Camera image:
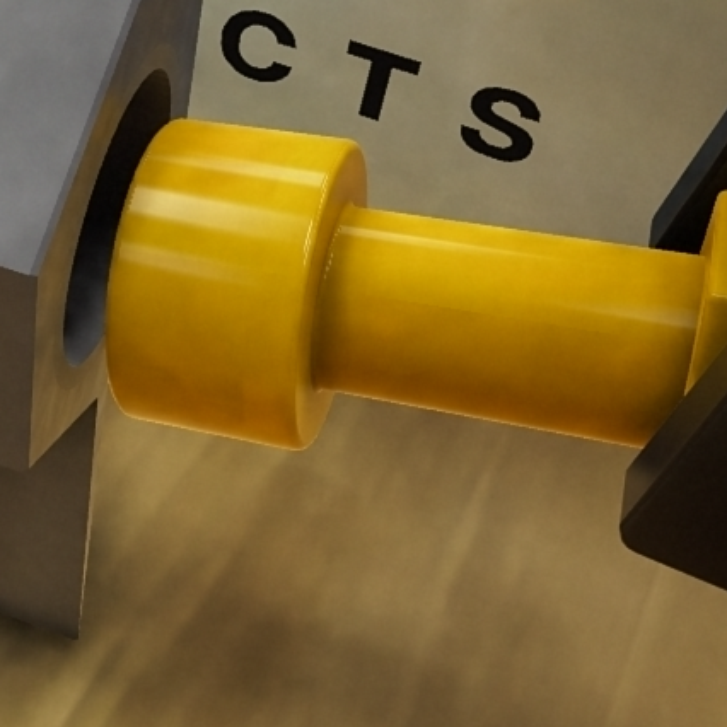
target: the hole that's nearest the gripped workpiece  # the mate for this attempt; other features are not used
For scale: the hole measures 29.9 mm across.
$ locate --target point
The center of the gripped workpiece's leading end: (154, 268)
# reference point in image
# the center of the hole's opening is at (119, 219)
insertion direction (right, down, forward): [-0.92, -0.30, 0.25]
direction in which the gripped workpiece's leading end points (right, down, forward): [-0.92, -0.17, 0.36]
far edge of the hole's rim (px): (146, 229)
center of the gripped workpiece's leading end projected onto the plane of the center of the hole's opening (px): (106, 253)
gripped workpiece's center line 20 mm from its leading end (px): (363, 302)

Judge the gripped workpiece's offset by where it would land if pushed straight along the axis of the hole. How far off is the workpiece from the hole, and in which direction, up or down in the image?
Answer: 3.5 mm down

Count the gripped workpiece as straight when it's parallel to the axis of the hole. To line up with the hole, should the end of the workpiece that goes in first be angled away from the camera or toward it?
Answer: toward

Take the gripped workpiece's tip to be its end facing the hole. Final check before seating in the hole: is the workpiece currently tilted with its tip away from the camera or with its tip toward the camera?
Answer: It is tilted with its tip 6° away from the camera.

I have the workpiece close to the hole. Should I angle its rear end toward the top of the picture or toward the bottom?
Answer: Bottom

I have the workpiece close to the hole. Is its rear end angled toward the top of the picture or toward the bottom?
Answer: Top
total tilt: 10 degrees
